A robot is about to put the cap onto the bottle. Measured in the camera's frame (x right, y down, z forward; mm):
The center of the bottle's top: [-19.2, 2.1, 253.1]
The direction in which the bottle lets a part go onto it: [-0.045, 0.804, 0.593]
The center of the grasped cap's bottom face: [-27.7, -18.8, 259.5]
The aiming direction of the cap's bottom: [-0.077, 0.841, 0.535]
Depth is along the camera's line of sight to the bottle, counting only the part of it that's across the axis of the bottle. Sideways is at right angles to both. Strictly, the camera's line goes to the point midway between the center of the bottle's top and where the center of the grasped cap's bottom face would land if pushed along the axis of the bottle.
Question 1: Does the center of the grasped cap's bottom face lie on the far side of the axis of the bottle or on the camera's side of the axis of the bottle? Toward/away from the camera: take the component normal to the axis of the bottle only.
Far side

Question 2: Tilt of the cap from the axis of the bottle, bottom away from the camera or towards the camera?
Towards

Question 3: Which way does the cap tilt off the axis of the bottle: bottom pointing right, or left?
Left

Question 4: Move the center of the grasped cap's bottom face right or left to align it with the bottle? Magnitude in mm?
Right, 8 mm
